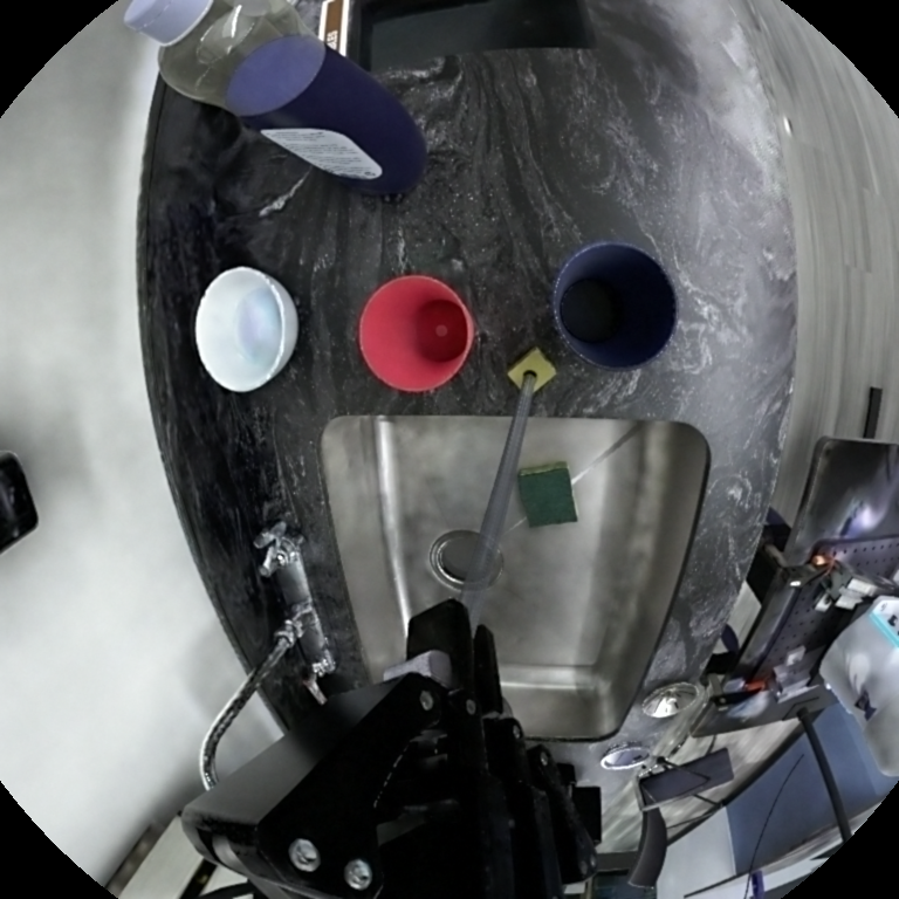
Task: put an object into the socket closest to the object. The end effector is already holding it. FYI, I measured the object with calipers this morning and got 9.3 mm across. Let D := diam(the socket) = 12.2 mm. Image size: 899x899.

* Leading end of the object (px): (529, 379)
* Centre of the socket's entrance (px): (529, 377)
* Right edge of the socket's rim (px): (537, 378)
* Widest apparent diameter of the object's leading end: 12 px
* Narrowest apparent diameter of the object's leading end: 11 px
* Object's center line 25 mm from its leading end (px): (525, 395)
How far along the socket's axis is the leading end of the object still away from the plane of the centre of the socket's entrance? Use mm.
Unclear from nearly end-on: about 0 to 28 mm. A look from the side would settle it.
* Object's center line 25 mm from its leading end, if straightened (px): (528, 385)
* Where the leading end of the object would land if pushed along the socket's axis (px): (529, 379)
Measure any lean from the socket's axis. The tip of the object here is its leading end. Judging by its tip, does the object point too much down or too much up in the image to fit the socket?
up
